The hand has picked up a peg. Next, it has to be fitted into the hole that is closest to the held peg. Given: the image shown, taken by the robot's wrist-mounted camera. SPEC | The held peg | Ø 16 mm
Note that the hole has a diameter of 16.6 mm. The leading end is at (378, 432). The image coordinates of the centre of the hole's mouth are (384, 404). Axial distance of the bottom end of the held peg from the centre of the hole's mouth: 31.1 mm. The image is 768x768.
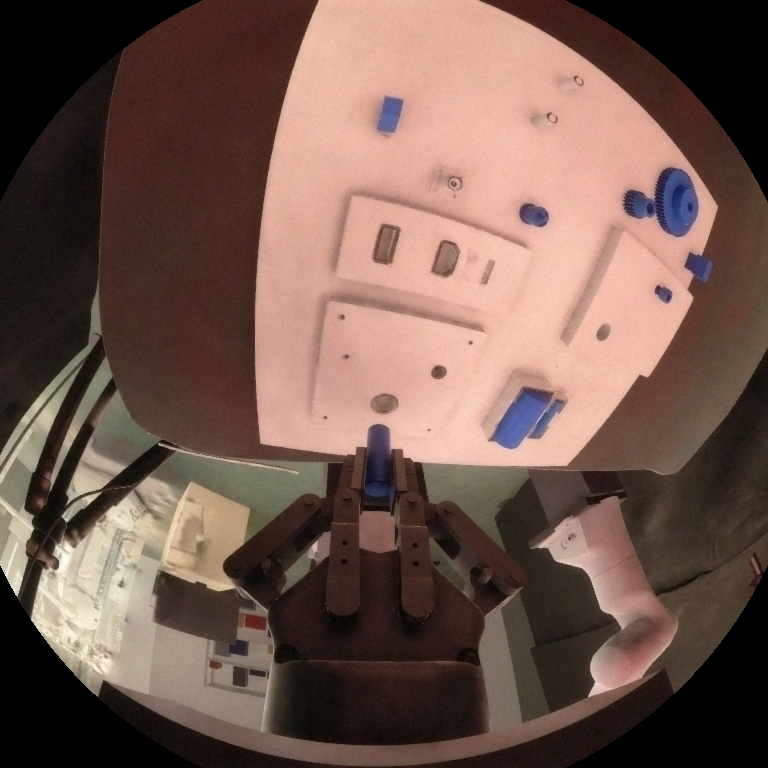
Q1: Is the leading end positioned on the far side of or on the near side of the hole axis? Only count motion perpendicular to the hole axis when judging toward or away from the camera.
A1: Near side
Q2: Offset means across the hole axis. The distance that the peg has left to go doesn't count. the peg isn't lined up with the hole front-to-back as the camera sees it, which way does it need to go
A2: back, away from the camera
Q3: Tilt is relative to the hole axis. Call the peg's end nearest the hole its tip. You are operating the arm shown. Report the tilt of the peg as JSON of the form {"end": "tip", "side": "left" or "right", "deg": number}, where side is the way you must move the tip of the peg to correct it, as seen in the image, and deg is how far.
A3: {"end": "tip", "side": "left", "deg": 3.8}
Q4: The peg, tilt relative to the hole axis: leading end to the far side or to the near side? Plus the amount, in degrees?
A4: Far side, 5.2°
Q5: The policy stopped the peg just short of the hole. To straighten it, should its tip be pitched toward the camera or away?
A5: Its tip should be pitched toward the camera.
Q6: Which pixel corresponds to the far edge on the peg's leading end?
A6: (379, 440)
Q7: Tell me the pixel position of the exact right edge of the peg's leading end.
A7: (390, 431)
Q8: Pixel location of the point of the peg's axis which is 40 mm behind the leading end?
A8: (377, 477)
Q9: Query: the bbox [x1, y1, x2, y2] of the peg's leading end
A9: [367, 423, 390, 440]
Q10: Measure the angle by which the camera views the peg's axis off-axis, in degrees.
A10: 43.1°
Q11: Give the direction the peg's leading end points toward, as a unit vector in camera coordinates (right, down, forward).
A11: [0.00, -0.55, 0.83]
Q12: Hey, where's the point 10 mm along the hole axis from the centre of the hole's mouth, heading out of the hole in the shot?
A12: (385, 413)
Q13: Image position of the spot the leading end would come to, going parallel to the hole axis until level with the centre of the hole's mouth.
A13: (376, 402)
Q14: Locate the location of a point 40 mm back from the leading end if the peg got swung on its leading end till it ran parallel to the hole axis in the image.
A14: (382, 480)
